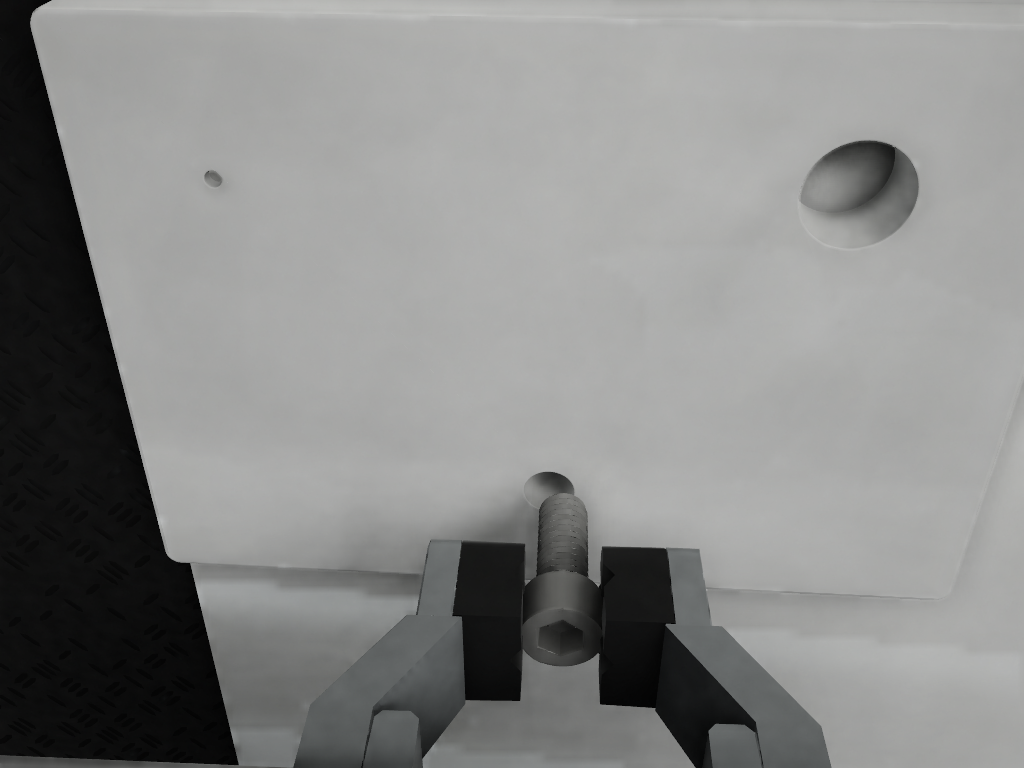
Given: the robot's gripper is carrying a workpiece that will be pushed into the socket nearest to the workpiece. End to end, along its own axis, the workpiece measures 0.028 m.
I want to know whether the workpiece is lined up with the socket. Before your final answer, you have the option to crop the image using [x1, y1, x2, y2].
[430, 380, 690, 640]
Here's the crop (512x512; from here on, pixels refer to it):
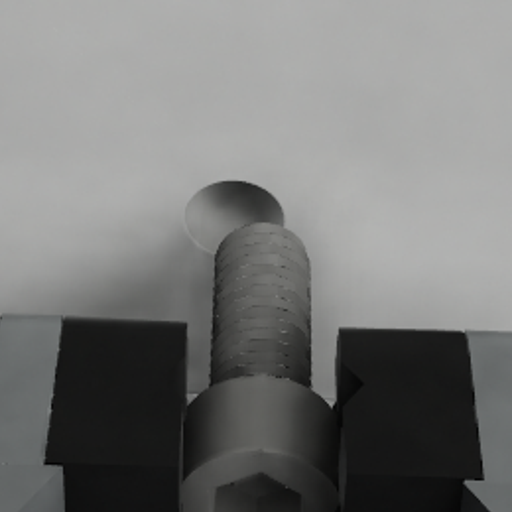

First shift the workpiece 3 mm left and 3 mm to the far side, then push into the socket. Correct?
Yes. It's already straight, so go ahead.
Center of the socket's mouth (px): (234, 220)
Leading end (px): (262, 259)
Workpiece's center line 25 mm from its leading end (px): (259, 478)
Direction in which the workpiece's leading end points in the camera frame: [0.05, -0.57, 0.82]

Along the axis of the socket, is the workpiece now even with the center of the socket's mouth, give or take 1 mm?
No
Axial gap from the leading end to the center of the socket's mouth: 9 mm
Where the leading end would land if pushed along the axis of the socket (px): (265, 195)
